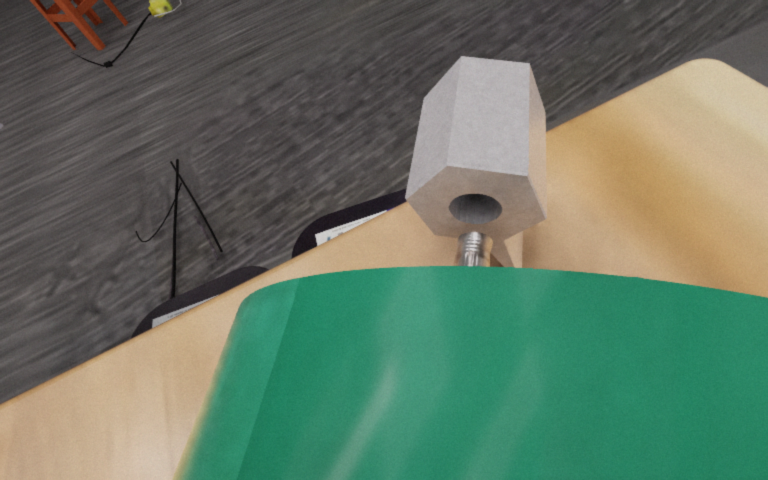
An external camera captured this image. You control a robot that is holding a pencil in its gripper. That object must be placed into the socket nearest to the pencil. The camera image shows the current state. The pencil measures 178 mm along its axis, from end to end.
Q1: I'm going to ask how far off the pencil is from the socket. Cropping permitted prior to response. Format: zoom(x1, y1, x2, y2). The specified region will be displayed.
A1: zoom(420, 160, 530, 270)
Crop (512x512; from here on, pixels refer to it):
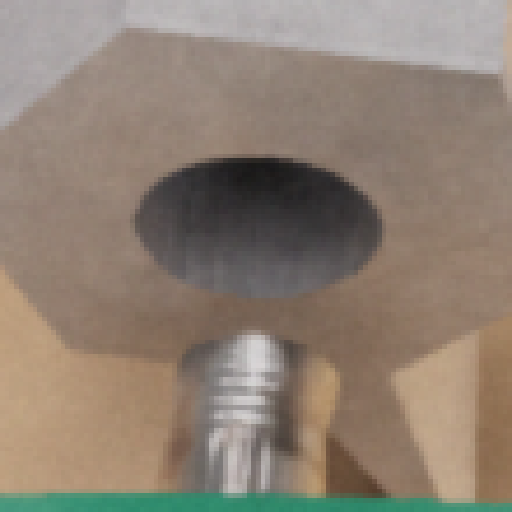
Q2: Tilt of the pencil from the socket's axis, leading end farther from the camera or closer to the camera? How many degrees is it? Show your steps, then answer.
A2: If it were straight, the pencil would be seen about 59° from end-on
It's seen about 59° from end-on
Its rear end leans 59 - 59 = 0°
Final answer: 0°
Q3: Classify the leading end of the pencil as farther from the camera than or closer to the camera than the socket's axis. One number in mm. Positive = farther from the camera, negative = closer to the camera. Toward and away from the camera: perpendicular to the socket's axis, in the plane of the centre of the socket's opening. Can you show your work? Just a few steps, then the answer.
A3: Leading end at [255, 377], socket at [254, 230]
Gap along the axis ≈ 7.7 mm
Pushed straight in, it lands at [266, 249]
Its miss has a component of 18.7 px farther from the camera
Scale that way ≈ 11.3 px/mm
Offset = 18.7 / 11.3 = 1.7 mm
Final answer: 1.7
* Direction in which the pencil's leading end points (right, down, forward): [0.19, -0.85, 0.49]
